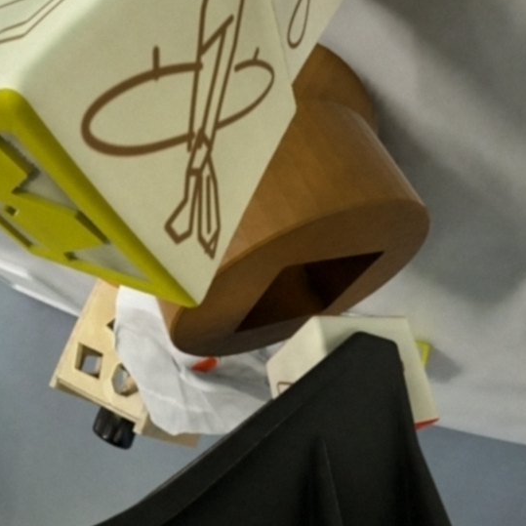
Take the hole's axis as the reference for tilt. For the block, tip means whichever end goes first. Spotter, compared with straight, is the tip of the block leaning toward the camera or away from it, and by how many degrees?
Away from the camera, 9°
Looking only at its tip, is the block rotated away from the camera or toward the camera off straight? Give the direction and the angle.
Away from the camera, 9°
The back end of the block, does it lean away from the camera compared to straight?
No
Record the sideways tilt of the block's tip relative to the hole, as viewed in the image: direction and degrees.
Right, 11°
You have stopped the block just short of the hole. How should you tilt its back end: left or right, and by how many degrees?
Right, 11°
